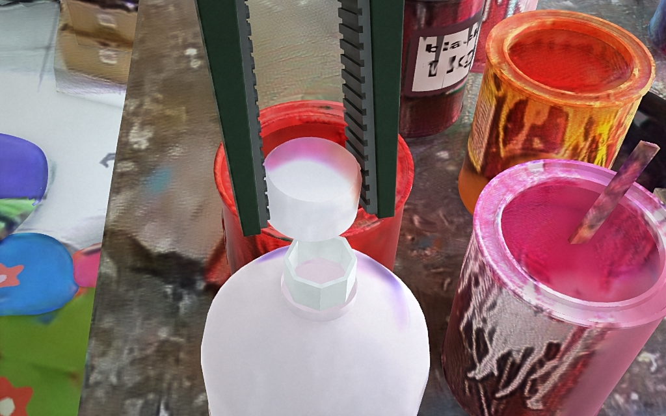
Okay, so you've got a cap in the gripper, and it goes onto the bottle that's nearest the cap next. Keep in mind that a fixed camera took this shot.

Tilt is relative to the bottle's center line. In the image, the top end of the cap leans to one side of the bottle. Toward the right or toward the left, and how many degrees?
Toward the right, 2°
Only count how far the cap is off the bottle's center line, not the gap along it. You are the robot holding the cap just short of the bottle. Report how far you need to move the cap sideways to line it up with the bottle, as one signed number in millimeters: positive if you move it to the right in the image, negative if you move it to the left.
+3.5 mm
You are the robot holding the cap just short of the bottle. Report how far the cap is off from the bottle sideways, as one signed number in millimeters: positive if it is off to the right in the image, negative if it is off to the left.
-3.5 mm
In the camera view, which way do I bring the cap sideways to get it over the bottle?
To the right
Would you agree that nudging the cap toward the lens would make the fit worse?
No
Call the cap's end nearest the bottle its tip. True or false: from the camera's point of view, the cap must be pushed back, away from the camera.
False
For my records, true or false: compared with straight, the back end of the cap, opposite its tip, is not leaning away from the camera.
True
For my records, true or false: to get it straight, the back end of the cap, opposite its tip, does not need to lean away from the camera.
False
